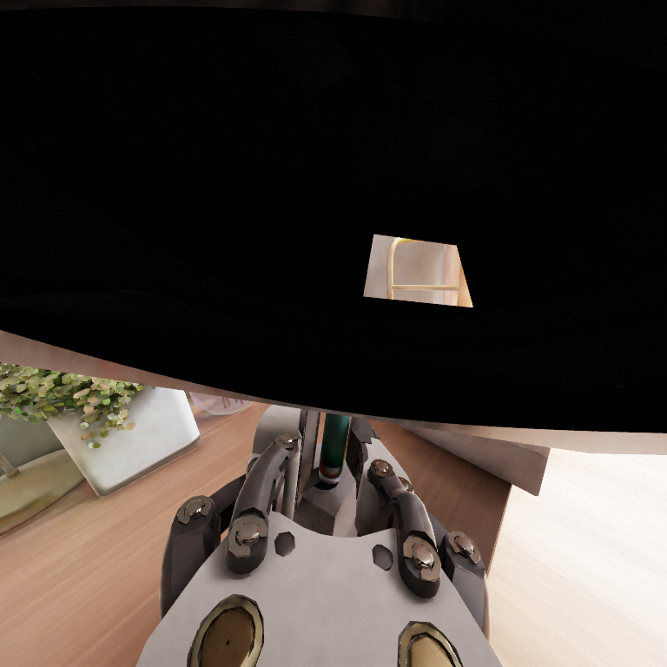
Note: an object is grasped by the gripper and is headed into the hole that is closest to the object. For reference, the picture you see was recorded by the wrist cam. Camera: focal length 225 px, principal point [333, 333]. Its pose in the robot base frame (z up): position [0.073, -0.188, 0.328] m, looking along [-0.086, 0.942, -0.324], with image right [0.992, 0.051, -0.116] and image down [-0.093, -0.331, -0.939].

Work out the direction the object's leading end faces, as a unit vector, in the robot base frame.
[-0.23, -0.22, -0.95]
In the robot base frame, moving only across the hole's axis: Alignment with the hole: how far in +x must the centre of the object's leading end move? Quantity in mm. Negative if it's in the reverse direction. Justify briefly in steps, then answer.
Move right ≈ -3.4 mm, along [0.97, -0.06, -0.23]
Move away from the camera ≈ -2.0 mm, along [0.00, 0.97, -0.23]
x: -3.4 × 0.97 + -2.0 × 0.0 = -3.3 mm
Answer: -3.3
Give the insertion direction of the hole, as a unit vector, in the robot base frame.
[-0.24, -0.23, -0.95]
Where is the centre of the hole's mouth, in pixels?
[323, 477]
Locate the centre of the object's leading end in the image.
[329, 475]
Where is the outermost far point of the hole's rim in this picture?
[325, 467]
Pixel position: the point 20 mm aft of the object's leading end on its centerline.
[333, 446]
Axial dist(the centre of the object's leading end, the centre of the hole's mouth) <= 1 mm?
Yes
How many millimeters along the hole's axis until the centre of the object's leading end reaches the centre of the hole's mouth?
0.7 mm
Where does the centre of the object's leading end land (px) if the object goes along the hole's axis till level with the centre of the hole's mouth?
[329, 476]
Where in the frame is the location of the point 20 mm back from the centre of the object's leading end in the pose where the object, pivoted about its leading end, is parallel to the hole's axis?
[333, 446]
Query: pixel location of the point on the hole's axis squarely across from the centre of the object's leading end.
[324, 476]
